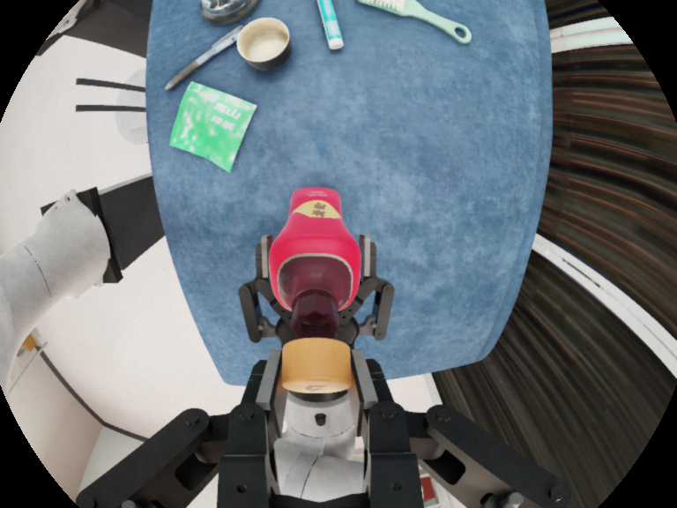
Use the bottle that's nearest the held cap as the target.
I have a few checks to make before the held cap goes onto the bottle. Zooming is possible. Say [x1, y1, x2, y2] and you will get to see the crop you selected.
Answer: [280, 270, 420, 410]
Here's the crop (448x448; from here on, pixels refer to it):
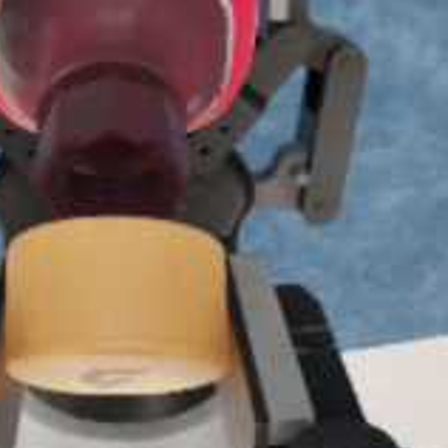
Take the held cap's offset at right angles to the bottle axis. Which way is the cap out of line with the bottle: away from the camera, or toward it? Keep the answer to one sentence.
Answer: It is out of line toward the camera.
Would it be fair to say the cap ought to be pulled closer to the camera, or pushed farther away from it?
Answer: pushed
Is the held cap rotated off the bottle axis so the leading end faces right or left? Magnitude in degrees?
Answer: Right, 1°
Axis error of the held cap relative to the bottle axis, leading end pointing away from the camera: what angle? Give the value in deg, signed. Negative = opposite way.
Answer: -22
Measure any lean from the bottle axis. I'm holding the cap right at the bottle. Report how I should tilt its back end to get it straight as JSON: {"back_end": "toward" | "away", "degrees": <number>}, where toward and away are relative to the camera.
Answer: {"back_end": "toward", "degrees": 22}
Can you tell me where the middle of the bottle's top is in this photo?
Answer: (112, 188)
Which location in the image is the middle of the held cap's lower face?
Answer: (115, 256)
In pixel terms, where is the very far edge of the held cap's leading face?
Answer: (117, 288)
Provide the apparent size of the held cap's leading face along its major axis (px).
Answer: 216 px
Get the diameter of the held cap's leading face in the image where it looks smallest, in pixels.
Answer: 74 px
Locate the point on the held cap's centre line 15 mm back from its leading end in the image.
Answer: (116, 357)
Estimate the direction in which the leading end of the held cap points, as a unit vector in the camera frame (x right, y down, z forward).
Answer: [-0.04, -0.74, 0.67]
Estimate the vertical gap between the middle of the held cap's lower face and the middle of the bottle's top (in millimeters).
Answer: 17 mm
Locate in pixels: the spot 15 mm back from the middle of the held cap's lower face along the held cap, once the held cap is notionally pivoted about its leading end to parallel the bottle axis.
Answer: (118, 340)
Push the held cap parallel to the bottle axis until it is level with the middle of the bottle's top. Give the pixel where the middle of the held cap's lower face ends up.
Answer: (114, 177)
